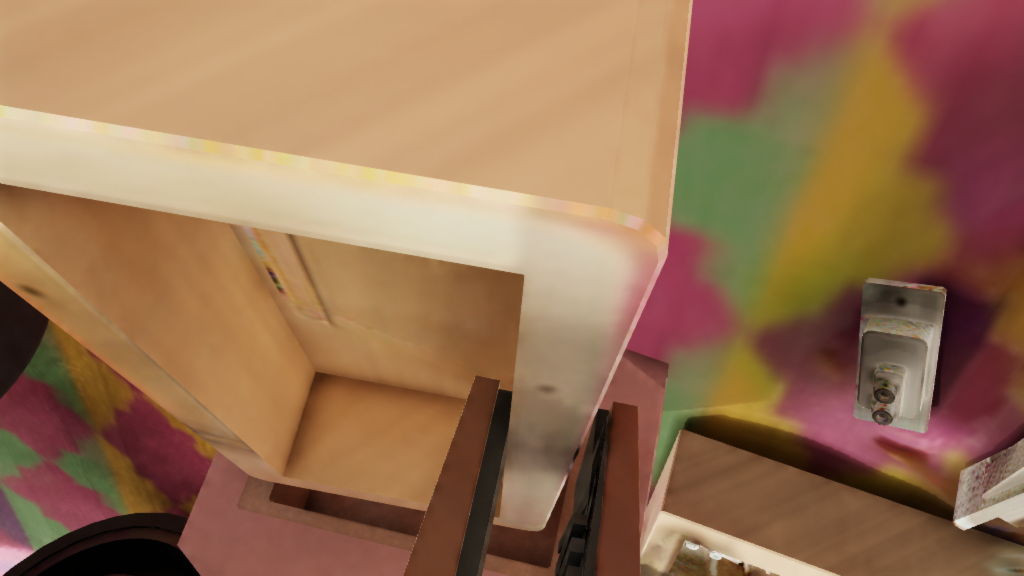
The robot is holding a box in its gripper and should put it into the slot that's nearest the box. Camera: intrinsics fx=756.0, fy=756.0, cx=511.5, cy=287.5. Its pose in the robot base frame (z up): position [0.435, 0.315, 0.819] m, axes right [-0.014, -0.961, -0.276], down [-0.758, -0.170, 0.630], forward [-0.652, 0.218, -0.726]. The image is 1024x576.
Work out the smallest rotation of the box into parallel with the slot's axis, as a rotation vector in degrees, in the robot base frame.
[-3, 0, 8]
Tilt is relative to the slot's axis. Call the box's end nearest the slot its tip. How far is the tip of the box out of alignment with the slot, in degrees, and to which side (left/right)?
9 degrees, left
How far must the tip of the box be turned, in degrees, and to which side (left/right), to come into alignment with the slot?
9 degrees, right
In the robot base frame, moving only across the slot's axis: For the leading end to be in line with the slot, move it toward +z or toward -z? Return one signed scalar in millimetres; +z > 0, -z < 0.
2.9
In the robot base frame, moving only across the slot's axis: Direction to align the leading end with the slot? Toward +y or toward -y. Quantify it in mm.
-y, 1.9 mm
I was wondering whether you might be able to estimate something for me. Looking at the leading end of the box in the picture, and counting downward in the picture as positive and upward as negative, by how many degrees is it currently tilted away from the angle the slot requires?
-2°
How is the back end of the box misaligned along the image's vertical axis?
Tilted down
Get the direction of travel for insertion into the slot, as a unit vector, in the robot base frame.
[-0.93, 0.00, -0.38]
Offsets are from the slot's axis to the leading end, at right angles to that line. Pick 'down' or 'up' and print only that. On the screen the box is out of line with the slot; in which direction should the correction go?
down
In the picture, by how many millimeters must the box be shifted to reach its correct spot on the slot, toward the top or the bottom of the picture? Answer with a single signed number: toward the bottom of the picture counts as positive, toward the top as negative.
+3.5 mm
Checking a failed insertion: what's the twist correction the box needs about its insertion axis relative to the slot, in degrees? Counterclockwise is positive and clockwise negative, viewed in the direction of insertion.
-4°
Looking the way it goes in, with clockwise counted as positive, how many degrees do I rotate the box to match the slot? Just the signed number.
+4
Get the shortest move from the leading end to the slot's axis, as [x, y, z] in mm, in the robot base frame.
[-1.2, -1.9, 2.9]
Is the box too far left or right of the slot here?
left
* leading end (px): (410, 442)
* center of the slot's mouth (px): (422, 465)
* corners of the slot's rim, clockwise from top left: (314, 376), (578, 429), (549, 569), (267, 500)
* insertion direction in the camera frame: [0.12, 0.47, 0.88]
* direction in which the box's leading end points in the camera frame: [-0.03, 0.44, 0.90]
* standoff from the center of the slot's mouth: 12.2 mm
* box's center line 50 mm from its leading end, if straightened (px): (359, 379)
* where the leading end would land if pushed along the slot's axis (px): (420, 454)
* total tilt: 9°
